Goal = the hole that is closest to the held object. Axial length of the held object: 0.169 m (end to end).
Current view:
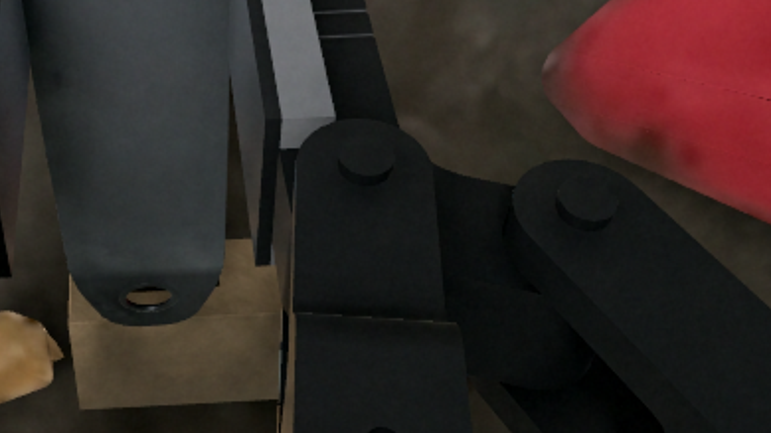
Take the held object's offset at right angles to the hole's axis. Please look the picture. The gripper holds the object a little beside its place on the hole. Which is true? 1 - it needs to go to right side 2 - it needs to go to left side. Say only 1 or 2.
1
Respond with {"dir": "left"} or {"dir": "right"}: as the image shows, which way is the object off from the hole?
{"dir": "left"}
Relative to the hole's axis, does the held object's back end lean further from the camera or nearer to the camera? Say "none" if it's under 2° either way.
Nearer
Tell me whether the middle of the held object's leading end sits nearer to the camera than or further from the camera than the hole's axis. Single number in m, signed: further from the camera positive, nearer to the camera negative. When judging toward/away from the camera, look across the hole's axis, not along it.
-0.0124
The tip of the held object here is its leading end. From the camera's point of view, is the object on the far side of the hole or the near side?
The near side
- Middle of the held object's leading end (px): [151, 324]
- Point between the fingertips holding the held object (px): [126, 10]
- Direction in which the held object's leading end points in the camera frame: [-0.01, 0.59, 0.81]
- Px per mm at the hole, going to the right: 5.2
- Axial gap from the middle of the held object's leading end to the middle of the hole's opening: 0.0053 m
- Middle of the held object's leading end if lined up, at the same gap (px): [160, 269]
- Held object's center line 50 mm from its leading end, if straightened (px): [141, 129]
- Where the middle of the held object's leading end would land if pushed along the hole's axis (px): [152, 340]
